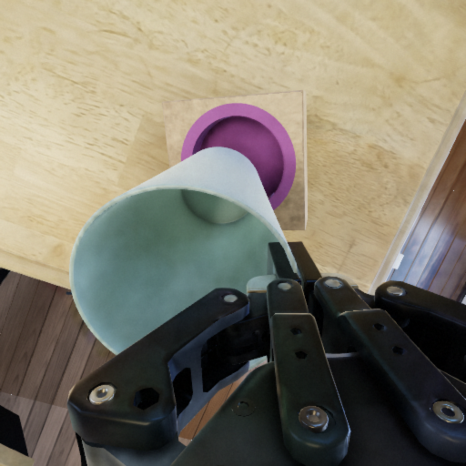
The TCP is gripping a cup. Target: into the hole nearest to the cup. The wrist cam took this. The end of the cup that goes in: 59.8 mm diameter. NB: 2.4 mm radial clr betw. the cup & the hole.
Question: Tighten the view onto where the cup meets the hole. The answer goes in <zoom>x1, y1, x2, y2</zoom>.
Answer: <zoom>60, 110, 350, 400</zoom>
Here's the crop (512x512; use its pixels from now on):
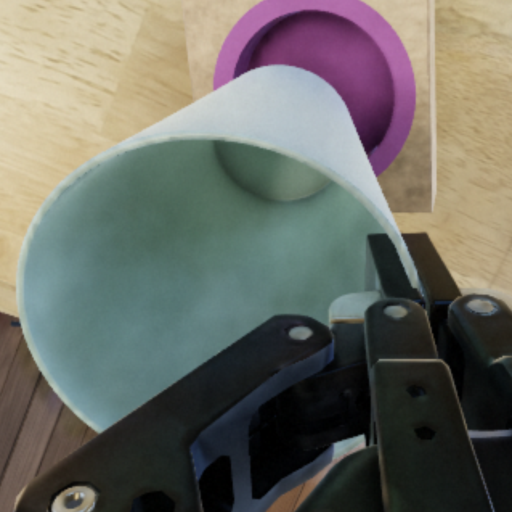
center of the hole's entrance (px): [311, 97]
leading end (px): [281, 136]
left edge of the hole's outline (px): [231, 94]
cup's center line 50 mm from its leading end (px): [264, 186]
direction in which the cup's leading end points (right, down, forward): [0.08, -0.43, 0.90]
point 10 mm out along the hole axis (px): [305, 101]
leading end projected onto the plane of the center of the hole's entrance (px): [285, 132]
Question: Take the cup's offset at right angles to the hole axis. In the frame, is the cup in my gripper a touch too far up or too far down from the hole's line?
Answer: down
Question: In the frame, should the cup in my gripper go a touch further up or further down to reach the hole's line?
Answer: up
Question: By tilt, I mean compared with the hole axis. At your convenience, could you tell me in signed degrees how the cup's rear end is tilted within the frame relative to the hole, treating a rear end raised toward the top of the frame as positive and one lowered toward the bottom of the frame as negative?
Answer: -7°
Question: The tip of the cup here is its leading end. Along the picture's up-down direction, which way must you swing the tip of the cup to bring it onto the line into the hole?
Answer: Downward
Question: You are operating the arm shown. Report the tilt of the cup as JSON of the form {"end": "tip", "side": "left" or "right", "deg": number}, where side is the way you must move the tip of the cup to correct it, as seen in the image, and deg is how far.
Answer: {"end": "tip", "side": "right", "deg": 9}
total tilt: 11°
